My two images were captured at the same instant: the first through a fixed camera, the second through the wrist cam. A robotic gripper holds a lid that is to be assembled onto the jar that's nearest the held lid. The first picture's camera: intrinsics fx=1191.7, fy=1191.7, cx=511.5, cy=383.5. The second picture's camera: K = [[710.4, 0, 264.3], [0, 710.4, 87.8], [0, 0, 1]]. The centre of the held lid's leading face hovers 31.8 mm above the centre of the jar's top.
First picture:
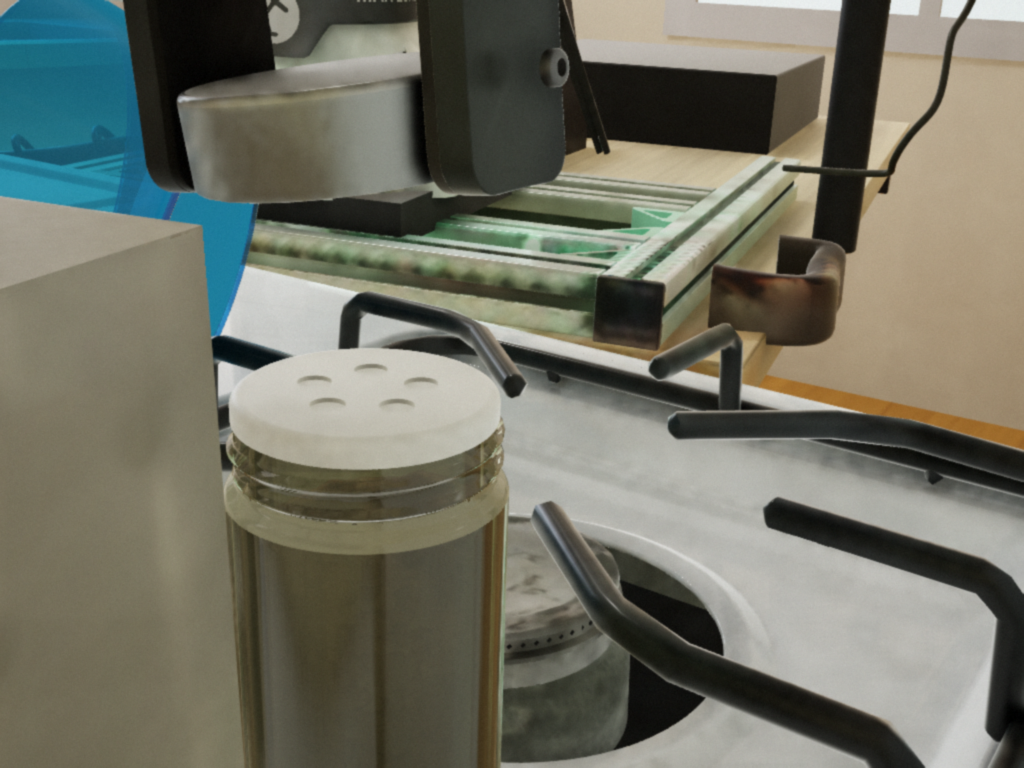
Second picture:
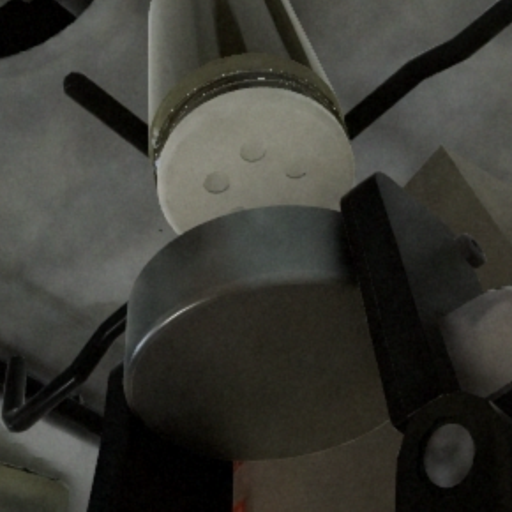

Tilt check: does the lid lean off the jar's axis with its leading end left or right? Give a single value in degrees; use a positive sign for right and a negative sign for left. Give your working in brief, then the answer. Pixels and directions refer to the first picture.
Leading end at [358, 167]
10 mm back along its center line: [346, 94]
If it were straight, that would be at [357, 94]
The difference has a component of 10.6 px left
At about 7.41 px/mm, that's 10.6 / 7.41 = 1.4 mm
Its tail end leans asin(1.4 / 10) = 8° that way, so its leading end points right
=> 8
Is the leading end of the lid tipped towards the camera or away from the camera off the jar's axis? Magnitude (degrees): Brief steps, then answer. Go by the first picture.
Leading end at [358, 167]
10 mm back along its center line: [346, 94]
If it were straight, that would be at [357, 94]
The difference has a component of 0.2 px away from the camera
At about 0.87 px/mm, that's 0.2 / 0.87 = 0.2 mm
Its tail end leans asin(0.2 / 10) = 1° that way, so its leading end points towards the camera
=> towards, 1 degree
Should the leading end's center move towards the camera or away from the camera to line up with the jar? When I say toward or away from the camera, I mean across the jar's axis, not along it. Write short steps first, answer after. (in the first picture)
The first picture: leading end at [358, 167], jar at [366, 387]
The second picture: leading end at [271, 306], jar at [258, 185]
Let g be the gap along the axis, d the offset away from the first picture's camera, and s the offset to the right in the first picture
s ≈ -0.8 mm
In the first picture it looks 30.6 mm out along the axis: 0.94 g + 0.35 d = 30.6
In the second picture it looks -2.4 mm across the axis (right is positive): -0.96 d + 0.28 s = -2.4
Solving: g = 31.7 mm, d = 2.3 mm
=> towards
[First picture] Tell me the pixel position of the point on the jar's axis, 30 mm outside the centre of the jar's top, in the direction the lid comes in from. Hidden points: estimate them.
[364, 183]
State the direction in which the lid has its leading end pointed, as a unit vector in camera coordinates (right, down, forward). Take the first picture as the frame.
[0.11, 0.93, 0.34]
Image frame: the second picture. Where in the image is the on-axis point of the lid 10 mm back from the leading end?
[279, 362]
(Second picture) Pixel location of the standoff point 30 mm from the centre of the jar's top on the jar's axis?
[284, 293]
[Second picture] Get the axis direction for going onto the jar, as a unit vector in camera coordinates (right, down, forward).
[-0.14, -0.45, 0.88]
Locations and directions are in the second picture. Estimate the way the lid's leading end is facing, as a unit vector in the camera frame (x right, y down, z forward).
[-0.11, -0.57, 0.81]
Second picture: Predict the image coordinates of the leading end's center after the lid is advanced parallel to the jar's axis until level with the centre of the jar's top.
[246, 189]
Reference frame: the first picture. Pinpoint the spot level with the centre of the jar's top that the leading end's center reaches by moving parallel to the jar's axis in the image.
[360, 382]
